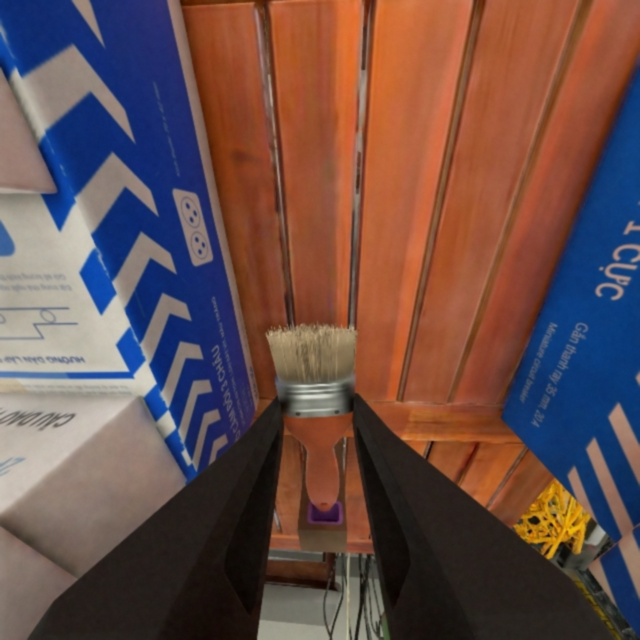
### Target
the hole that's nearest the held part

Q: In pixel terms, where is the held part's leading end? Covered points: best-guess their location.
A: (324, 505)
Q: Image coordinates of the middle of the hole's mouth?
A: (325, 511)
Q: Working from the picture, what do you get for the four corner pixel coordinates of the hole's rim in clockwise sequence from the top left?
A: (311, 502), (338, 503), (339, 522), (310, 521)
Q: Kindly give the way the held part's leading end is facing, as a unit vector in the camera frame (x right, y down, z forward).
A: [0.04, 0.87, 0.49]
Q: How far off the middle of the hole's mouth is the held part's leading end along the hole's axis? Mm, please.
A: 2 mm
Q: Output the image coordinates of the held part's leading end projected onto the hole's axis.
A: (324, 510)
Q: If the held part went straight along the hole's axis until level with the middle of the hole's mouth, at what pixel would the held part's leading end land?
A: (324, 506)
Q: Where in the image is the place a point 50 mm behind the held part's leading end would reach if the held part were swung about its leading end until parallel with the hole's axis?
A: (322, 467)
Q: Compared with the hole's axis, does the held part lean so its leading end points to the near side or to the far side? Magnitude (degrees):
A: Far side, 4 deg
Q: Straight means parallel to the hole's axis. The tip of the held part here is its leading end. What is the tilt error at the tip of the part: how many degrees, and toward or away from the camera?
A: 4° away from the camera
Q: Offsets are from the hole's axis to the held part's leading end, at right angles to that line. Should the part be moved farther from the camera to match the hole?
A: No
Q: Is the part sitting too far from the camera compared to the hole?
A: Yes
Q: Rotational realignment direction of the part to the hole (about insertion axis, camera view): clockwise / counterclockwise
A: clockwise
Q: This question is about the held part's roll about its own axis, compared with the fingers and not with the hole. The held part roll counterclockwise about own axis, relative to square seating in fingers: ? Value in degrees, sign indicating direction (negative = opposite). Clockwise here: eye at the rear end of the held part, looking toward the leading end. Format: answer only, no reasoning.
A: 0
